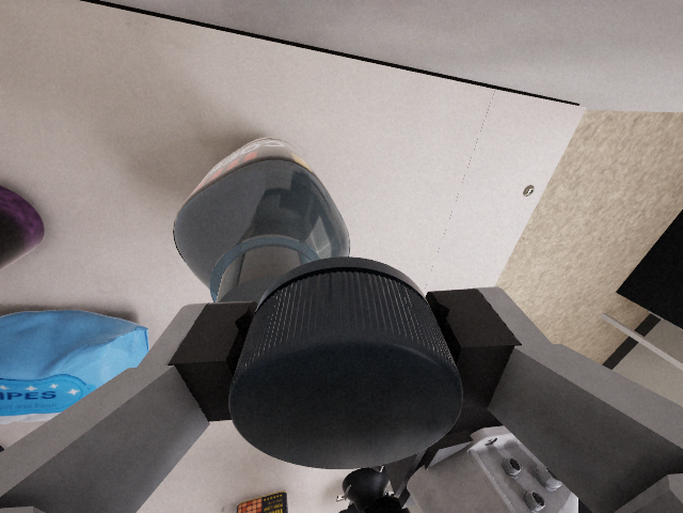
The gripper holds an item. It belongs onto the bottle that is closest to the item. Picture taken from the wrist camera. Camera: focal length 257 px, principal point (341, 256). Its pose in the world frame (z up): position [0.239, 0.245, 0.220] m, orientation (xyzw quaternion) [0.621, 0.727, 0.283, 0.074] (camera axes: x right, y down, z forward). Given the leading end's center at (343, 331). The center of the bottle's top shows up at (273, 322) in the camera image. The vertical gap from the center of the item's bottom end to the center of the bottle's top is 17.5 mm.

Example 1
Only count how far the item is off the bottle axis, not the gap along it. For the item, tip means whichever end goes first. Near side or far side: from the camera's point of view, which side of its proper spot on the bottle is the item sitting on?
Near side

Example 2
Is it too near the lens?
Yes

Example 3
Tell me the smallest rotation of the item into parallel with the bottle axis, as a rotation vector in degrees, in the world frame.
[-12, -2, 0]

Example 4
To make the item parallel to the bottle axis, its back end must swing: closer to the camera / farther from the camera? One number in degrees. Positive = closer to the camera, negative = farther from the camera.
-1

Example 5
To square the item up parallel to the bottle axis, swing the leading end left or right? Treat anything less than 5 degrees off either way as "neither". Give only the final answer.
Left

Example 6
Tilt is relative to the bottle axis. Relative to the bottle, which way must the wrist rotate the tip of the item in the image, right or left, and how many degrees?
Left, 12 degrees

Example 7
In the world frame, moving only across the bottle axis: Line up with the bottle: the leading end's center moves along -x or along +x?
+x

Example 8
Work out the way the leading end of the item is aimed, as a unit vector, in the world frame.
[-0.04, 0.21, -0.98]
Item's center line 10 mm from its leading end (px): (344, 371)
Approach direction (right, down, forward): [-0.24, -0.50, 0.83]
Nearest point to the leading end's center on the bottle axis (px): (275, 376)
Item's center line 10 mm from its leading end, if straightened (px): (356, 370)
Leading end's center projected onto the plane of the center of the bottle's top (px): (327, 285)
